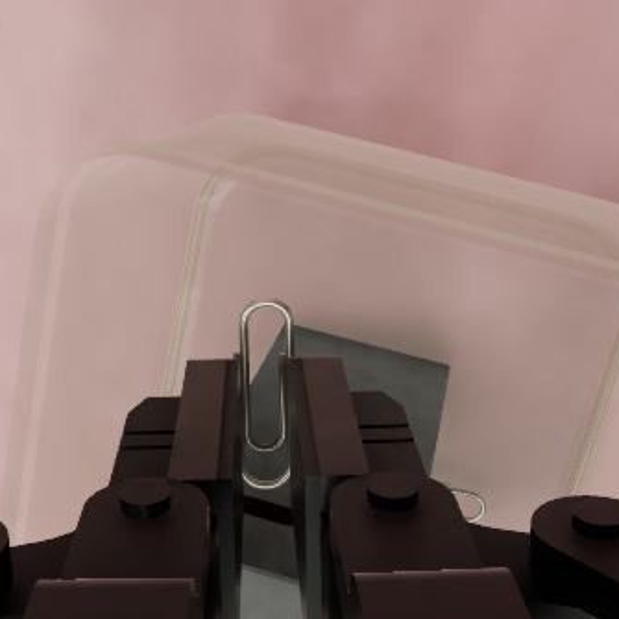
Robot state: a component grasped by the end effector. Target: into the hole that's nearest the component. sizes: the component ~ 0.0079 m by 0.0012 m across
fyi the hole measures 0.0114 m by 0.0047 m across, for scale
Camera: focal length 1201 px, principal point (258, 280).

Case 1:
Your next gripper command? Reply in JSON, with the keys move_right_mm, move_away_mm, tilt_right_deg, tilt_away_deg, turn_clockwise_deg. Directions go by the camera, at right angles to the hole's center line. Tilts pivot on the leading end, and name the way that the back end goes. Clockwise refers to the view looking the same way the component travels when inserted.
{"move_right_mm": -0.7, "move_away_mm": 5.2, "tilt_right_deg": 11, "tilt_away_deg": 3, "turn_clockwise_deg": 16}
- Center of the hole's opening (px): (257, 507)
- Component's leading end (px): (266, 489)
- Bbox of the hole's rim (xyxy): [215, 489, 299, 527]
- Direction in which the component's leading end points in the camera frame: [0.02, 0.92, 0.39]
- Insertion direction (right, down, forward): [-0.18, 0.91, 0.36]

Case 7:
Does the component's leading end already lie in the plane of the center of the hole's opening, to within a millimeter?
No
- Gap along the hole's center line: 6.4 mm
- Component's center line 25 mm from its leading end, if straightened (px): (302, 323)
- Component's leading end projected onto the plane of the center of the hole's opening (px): (258, 528)
